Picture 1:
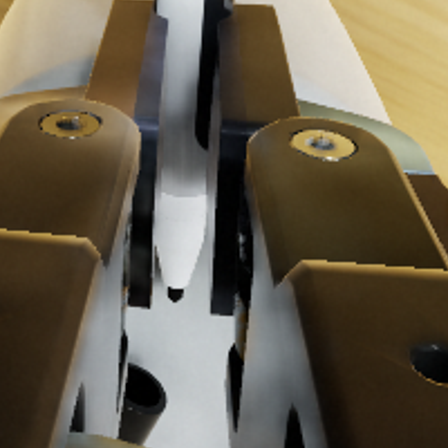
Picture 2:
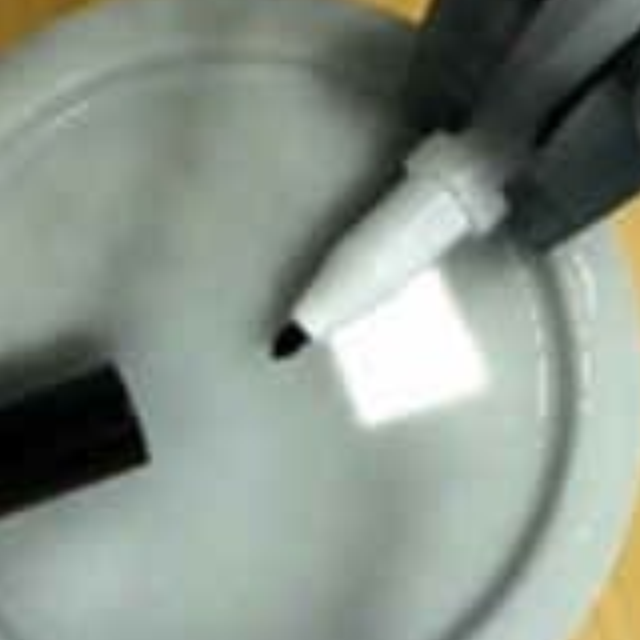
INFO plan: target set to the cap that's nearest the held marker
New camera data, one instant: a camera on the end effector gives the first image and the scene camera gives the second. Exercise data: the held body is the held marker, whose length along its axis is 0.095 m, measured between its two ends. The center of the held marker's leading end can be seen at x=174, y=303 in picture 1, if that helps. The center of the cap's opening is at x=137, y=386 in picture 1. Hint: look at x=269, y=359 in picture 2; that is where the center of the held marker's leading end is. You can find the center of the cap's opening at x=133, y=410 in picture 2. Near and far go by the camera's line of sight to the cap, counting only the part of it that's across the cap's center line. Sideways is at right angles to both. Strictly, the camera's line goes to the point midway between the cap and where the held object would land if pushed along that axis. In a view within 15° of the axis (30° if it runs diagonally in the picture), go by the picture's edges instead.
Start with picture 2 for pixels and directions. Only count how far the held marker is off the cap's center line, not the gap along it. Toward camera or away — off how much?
4 mm away from the camera.

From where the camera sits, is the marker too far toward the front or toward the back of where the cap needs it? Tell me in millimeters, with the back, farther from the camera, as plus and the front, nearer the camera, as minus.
+4 mm

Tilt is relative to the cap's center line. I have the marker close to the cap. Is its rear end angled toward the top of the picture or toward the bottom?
Top

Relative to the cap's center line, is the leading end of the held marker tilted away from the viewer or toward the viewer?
away

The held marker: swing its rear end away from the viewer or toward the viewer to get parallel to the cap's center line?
away
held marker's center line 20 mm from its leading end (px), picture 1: x=181, y=185
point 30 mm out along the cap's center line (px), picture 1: x=229, y=224
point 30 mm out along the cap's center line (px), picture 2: x=452, y=290
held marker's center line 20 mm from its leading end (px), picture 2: x=432, y=207
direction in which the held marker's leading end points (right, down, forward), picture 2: [-0.73, 0.68, 0.06]
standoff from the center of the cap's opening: 13 mm
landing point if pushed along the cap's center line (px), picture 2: x=135, y=410
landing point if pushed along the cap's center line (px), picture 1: x=137, y=370
